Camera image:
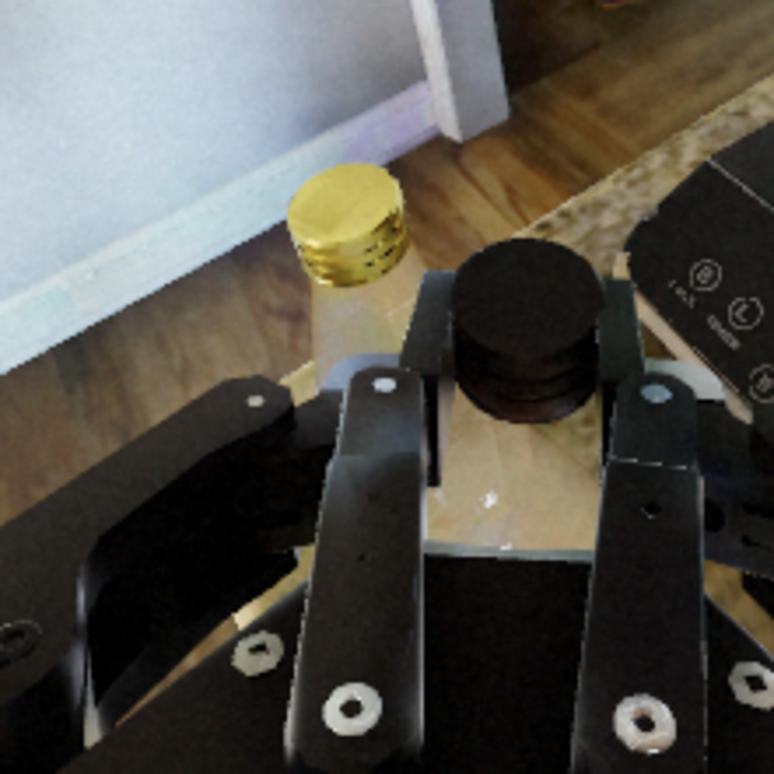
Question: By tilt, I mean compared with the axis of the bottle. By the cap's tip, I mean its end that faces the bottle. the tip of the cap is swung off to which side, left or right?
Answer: left

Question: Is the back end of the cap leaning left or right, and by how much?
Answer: Right, 6°

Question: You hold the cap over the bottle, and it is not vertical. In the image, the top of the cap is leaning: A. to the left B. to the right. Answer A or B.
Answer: B

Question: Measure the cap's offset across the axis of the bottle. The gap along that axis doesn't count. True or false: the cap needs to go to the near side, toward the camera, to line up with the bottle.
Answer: False

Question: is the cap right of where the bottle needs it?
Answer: yes

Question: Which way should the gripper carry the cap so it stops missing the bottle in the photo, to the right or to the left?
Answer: It should carry it to the left.

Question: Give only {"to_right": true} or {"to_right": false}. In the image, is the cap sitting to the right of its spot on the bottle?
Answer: {"to_right": true}
